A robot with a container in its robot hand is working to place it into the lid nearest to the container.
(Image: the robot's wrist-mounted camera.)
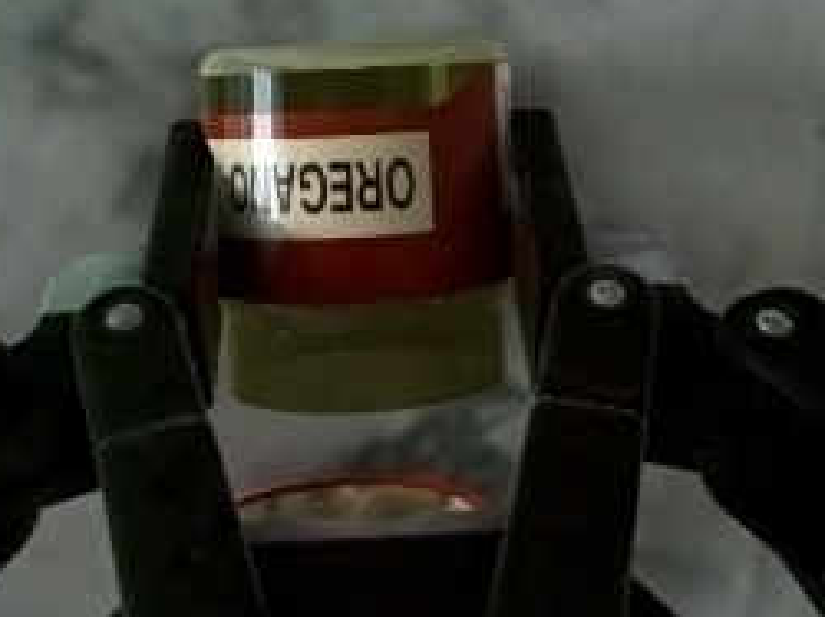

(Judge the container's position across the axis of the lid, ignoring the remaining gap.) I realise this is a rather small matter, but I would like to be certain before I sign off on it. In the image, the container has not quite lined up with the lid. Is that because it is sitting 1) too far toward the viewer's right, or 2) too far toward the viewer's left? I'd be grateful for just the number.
1
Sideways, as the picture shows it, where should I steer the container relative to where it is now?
Further left
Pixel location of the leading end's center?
(369, 378)
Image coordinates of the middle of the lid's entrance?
(345, 517)
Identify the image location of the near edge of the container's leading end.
(372, 414)
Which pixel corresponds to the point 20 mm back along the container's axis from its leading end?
(362, 240)
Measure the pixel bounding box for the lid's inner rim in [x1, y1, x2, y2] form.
[202, 478, 486, 566]
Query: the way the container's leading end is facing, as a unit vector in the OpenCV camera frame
[0.05, 1.00, -0.01]
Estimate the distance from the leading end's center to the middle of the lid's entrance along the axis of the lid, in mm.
19.6
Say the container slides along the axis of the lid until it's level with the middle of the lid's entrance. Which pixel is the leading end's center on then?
(374, 515)
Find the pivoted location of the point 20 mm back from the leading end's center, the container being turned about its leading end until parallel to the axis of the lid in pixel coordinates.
(364, 240)
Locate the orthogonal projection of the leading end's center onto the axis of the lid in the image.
(340, 380)
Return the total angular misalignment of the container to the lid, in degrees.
1.9
